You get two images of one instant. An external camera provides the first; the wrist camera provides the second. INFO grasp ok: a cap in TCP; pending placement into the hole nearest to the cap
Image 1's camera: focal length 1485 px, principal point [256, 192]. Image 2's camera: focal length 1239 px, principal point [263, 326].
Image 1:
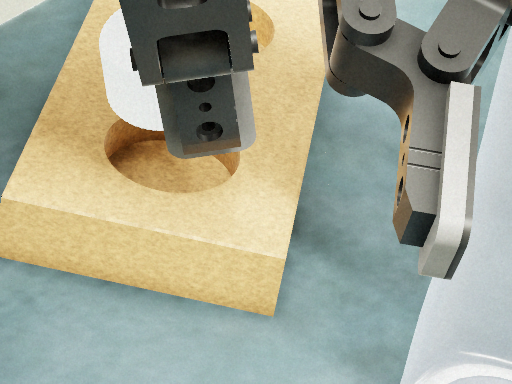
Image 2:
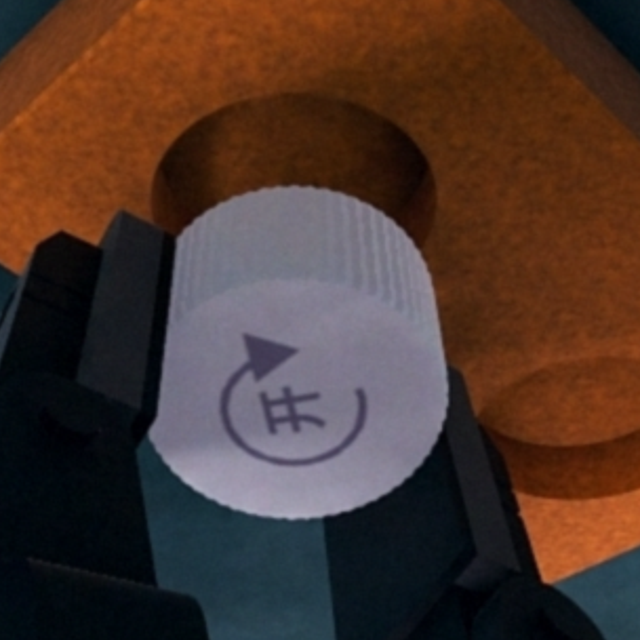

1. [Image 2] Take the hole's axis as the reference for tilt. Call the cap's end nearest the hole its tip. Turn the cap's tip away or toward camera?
toward

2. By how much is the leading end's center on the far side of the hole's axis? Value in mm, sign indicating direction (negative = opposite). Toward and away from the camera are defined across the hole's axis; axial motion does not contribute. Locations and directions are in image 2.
-4.0

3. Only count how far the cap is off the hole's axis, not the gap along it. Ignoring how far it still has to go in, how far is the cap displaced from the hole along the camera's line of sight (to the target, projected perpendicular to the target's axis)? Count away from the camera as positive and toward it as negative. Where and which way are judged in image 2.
-4.0 mm

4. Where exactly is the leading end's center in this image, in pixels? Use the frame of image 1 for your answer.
[169, 87]

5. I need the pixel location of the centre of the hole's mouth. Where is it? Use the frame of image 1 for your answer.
[172, 149]

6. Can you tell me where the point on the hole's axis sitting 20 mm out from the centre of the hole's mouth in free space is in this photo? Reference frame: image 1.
[181, 87]

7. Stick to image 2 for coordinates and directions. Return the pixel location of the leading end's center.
[293, 309]

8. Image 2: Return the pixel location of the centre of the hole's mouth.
[293, 208]

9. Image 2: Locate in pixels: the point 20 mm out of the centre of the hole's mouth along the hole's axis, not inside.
[292, 325]

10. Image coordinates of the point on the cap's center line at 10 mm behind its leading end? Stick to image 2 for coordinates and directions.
[293, 360]

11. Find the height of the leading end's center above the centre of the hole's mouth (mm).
21.2

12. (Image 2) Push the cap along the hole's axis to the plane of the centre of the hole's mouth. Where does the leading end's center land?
[293, 185]

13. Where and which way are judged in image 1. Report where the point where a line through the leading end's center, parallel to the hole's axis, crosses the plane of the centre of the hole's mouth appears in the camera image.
[159, 153]

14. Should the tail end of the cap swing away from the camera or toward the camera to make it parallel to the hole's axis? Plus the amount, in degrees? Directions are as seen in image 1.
9° away

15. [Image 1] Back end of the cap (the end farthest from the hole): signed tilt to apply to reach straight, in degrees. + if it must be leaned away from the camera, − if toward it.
9°
